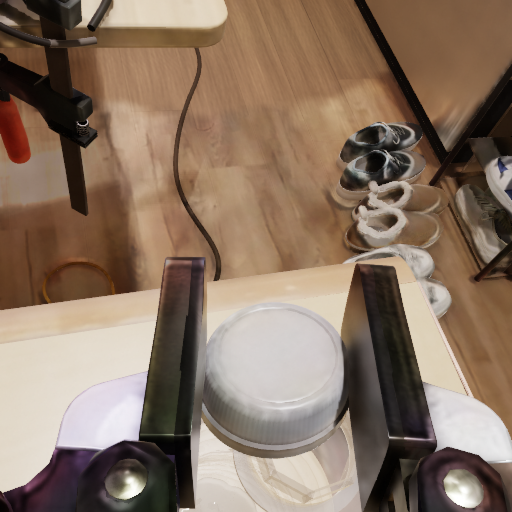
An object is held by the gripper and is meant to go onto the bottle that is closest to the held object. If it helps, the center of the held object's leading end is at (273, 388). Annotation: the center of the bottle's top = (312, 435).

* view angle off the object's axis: 34°
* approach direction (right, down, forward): [-0.19, 0.53, 0.83]
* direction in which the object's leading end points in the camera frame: [-0.05, 0.72, 0.69]
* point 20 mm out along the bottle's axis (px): (342, 406)
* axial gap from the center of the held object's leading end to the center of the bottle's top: 15 mm
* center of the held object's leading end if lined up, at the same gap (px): (334, 413)
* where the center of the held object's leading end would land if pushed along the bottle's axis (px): (257, 412)
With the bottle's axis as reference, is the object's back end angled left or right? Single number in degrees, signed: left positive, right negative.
8
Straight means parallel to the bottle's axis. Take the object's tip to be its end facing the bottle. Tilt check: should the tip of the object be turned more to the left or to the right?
left
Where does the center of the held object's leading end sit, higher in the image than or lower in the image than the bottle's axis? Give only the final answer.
higher
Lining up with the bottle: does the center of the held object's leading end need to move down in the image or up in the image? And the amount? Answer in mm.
4 mm down
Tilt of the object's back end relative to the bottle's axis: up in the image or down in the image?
up
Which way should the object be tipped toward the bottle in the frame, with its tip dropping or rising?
rising
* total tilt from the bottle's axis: 16°
